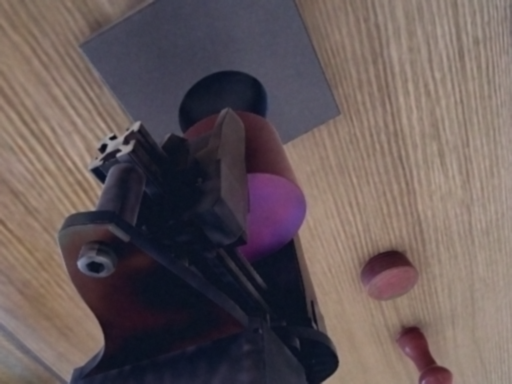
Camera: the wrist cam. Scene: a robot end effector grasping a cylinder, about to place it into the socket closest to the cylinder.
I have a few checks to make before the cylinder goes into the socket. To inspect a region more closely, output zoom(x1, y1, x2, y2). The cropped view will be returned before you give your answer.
zoom(110, 10, 380, 280)
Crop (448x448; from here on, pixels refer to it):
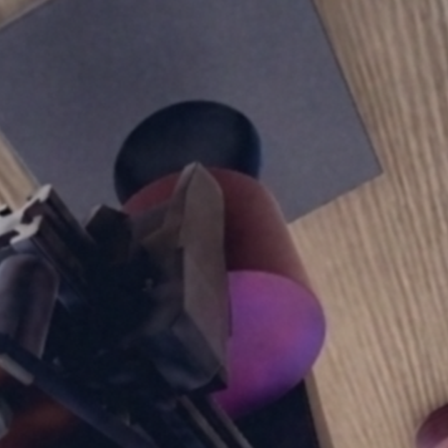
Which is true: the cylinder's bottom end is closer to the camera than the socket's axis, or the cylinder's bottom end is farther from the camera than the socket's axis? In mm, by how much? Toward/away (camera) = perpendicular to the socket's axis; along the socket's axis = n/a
3.7 mm closer
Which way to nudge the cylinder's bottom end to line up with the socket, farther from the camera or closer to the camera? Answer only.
farther
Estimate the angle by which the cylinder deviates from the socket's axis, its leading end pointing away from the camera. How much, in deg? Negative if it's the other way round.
-5.7
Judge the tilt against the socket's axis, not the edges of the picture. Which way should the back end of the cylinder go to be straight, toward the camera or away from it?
Toward the camera, by 5.7°.
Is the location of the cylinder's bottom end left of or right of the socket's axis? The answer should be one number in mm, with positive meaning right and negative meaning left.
-3.8
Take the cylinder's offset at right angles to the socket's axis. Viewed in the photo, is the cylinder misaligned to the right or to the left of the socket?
Left
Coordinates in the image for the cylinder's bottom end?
(192, 240)
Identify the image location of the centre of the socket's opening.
(189, 170)
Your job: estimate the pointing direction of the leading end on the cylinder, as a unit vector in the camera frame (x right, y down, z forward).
[-0.18, -0.58, 0.79]
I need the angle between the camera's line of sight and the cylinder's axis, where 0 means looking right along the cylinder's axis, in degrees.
31.6
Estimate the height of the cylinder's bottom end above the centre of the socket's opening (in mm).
55.0
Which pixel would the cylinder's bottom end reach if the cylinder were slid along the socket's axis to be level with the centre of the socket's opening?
(174, 161)
